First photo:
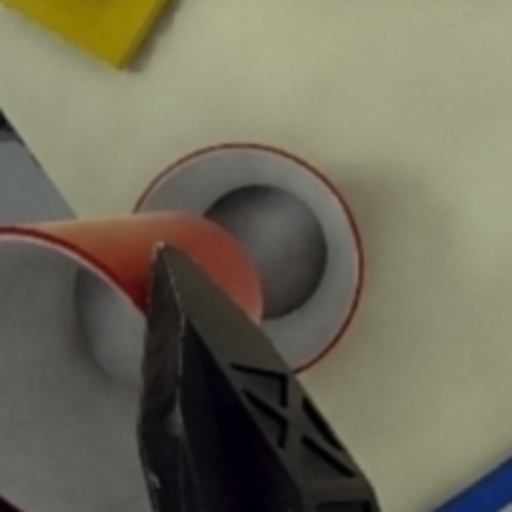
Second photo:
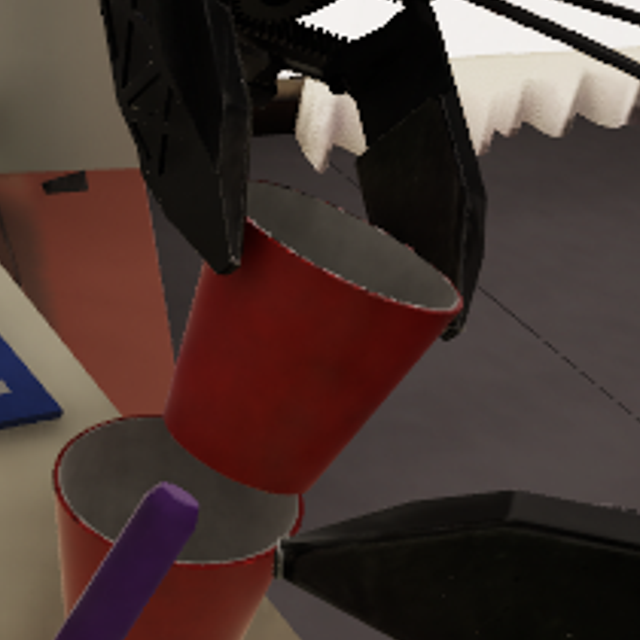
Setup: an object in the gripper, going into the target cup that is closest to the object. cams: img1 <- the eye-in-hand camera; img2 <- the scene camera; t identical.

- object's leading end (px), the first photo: (183, 293)
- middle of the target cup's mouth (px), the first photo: (239, 267)
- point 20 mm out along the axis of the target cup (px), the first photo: (224, 278)
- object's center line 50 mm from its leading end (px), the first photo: (38, 396)
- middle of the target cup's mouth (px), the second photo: (179, 486)
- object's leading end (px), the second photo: (237, 447)
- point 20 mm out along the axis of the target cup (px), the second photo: (194, 408)
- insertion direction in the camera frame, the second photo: [-0.16, 0.84, 0.52]
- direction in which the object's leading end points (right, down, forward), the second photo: [-0.43, 0.84, 0.33]
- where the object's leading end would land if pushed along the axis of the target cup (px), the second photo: (229, 484)
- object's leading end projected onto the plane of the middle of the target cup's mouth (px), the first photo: (192, 287)
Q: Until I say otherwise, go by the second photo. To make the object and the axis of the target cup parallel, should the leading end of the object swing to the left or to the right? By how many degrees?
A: right, 14.6 degrees
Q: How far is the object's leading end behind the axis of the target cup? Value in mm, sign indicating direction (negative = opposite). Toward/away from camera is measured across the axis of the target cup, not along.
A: 4.5
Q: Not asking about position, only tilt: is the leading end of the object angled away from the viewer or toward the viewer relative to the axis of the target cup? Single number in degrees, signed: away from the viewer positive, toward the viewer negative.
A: -11.6
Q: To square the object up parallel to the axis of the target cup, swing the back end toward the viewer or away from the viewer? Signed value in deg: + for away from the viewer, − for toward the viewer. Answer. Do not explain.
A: -11.6
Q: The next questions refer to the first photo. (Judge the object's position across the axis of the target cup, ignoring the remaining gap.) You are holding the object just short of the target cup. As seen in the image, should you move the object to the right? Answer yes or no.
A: Yes
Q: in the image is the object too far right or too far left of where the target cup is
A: too far left
